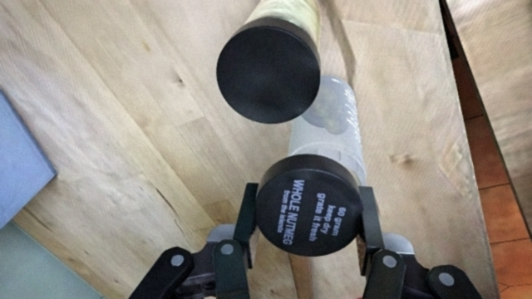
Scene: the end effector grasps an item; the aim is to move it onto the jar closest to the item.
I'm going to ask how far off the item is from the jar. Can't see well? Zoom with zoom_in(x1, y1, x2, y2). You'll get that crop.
zoom_in(140, 60, 360, 280)
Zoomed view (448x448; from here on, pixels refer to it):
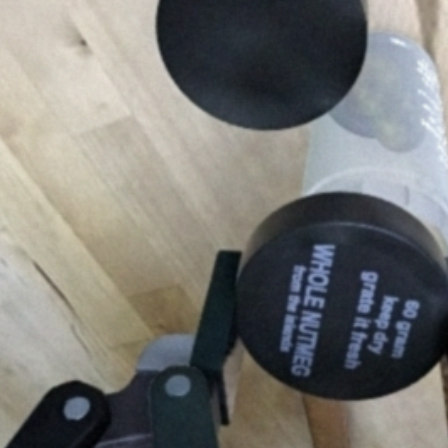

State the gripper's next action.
Tilt the item's tail end 3 degrees left and 9 degrees away from the camera, pivoting on its leading end. Move the item 7.8 mm right and 10.3 mm away from the camera. Then push it straight on.
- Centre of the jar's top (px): (374, 264)
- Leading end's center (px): (341, 283)
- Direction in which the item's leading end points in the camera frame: [0.11, -0.45, 0.89]
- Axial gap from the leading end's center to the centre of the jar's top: 18.8 mm
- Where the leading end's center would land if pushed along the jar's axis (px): (346, 233)
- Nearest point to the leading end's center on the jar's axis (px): (372, 316)
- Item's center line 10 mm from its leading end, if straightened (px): (339, 314)
